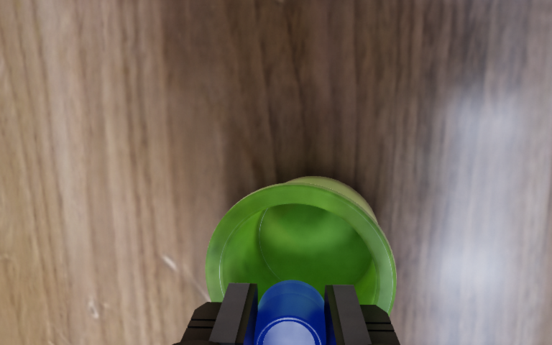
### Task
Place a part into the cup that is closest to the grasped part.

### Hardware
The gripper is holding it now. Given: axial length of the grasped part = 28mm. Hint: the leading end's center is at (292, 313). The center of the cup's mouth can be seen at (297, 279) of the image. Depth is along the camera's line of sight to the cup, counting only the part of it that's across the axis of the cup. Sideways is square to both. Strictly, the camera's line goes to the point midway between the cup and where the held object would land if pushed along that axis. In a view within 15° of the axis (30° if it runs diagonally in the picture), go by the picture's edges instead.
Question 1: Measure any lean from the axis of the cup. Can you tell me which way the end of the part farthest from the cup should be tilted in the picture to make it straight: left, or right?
Left
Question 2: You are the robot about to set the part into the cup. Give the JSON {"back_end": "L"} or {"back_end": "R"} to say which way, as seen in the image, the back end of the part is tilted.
{"back_end": "R"}
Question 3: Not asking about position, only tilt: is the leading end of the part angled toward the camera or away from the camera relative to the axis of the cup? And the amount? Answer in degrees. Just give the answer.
away, 11.9°
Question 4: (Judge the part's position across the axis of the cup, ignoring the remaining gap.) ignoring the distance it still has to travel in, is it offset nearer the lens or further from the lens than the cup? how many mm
further from the lens, 8.5 mm
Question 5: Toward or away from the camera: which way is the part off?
Away from the camera
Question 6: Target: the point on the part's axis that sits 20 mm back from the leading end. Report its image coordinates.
(289, 338)
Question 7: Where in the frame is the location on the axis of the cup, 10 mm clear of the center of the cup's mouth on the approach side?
(290, 295)
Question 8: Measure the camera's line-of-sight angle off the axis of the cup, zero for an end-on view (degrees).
24.8°
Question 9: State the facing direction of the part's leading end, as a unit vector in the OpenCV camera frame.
[0.05, -0.07, 1.00]
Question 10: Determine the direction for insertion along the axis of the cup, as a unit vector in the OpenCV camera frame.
[0.20, -0.23, 0.95]
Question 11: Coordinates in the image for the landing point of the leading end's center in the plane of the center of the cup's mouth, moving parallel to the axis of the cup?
(293, 309)
